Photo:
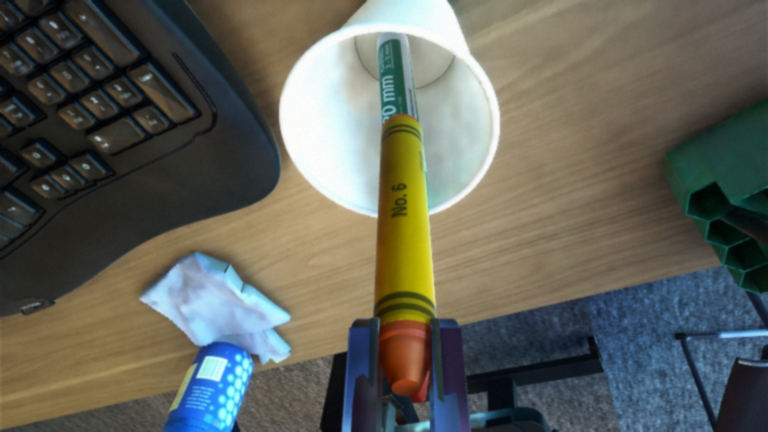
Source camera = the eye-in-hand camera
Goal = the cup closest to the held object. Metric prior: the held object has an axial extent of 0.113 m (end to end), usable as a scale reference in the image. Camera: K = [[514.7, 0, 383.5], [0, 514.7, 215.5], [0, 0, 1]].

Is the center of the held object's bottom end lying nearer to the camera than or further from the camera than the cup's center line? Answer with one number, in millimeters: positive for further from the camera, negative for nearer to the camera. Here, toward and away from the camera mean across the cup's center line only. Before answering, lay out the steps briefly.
Leading end at [401, 130], cup at [388, 134]
Gap along the axis ≈ 2.8 mm
Pushed straight in, it lands at [402, 127]
Its miss has a component of 9.3 px nearer to the camera
Scale that way ≈ 2.19 px/mm
Offset = 9.3 / 2.19 = 4.2 mm
Answer: -4.2
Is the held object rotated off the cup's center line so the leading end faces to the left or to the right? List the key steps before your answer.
Leading end at [401, 130]
50 mm back along its center line: [402, 210]
If it were straight, that would be at [387, 209]
The difference has a component of 14.8 px to the right
At about 3.14 px/mm, that's 14.8 / 3.14 = 4.7 mm
Its tail end leans asin(4.7 / 50) = 5° that way, so its leading end points to the left
Answer: Left
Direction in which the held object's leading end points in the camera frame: [0.02, -0.63, 0.77]
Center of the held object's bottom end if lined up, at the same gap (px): [387, 137]
